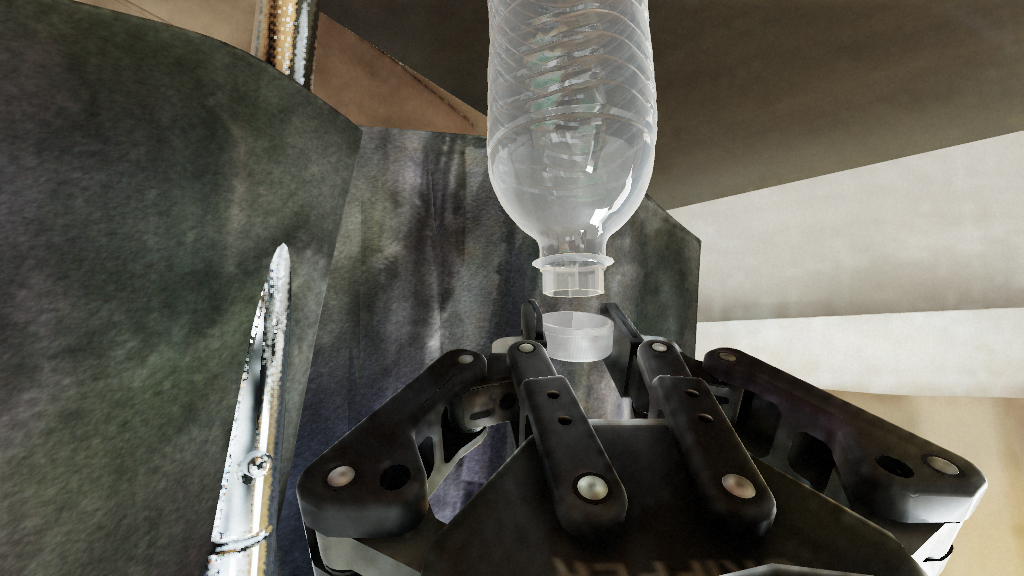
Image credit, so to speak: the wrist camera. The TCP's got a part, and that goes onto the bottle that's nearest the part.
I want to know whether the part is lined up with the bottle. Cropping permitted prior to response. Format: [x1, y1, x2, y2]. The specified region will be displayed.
[500, 250, 630, 380]
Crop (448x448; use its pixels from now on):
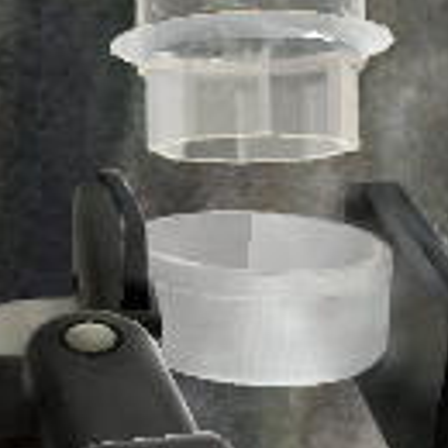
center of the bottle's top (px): (253, 149)
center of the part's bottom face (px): (258, 239)
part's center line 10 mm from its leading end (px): (255, 327)
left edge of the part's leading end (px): (128, 233)
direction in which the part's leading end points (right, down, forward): [0.02, -0.99, -0.16]
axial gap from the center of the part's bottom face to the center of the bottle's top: 10.1 mm
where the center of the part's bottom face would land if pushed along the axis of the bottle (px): (256, 149)
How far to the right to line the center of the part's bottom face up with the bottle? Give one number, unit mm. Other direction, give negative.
-0.3
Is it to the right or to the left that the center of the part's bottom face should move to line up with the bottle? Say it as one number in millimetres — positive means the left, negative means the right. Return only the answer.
0.3
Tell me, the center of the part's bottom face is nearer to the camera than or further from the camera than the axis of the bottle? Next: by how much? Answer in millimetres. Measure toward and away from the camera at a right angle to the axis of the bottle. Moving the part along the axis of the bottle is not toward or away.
Hard to tell from this view: somewhere between 3.0 mm nearer and 9.0 mm further. A closer look or another angle would help.
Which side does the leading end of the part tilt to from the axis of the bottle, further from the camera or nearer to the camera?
nearer
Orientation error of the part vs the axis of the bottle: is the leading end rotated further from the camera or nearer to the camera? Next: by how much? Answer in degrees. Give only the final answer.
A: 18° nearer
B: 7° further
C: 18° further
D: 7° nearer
A
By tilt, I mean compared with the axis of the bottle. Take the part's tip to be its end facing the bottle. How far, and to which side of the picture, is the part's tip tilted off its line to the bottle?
4° to the right
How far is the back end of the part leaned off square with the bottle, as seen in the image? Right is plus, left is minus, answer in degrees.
-4°
